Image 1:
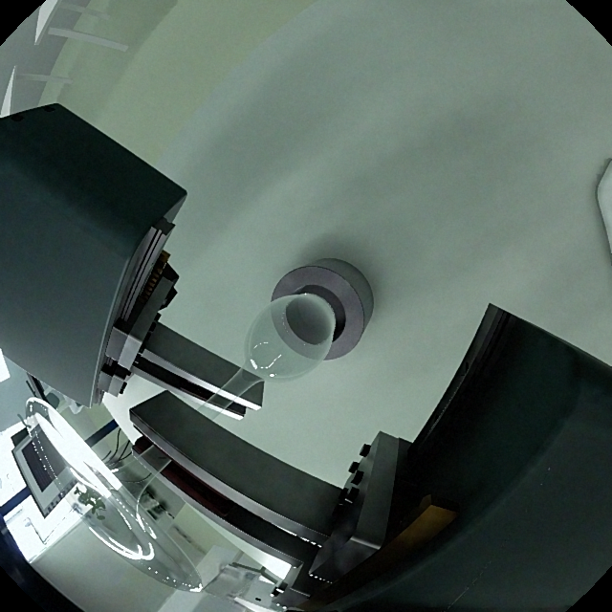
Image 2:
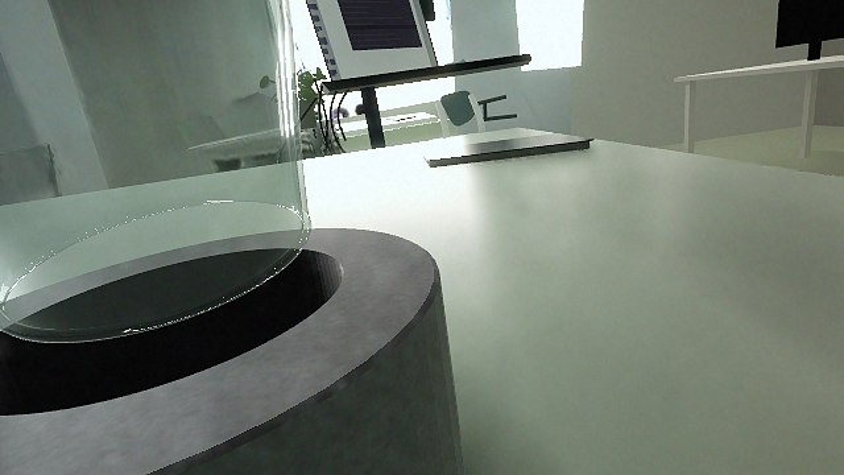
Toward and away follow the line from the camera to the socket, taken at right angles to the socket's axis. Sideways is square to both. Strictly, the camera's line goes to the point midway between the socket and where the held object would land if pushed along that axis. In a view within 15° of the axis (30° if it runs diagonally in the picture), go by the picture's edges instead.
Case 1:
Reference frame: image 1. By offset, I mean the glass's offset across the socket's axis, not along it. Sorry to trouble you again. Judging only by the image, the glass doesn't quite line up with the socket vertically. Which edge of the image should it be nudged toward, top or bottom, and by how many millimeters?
Top, 2 mm

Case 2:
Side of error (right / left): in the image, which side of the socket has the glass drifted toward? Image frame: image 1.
Left

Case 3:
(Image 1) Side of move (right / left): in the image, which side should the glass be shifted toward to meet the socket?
Right

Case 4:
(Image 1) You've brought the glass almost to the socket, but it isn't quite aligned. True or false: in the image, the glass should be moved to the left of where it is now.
False

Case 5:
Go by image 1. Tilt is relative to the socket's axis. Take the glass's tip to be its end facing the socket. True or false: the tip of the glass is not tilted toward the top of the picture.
True

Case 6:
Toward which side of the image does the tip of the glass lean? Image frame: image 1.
Left

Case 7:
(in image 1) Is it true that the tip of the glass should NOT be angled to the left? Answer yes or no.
yes

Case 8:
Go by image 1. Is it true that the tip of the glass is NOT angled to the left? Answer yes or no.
no
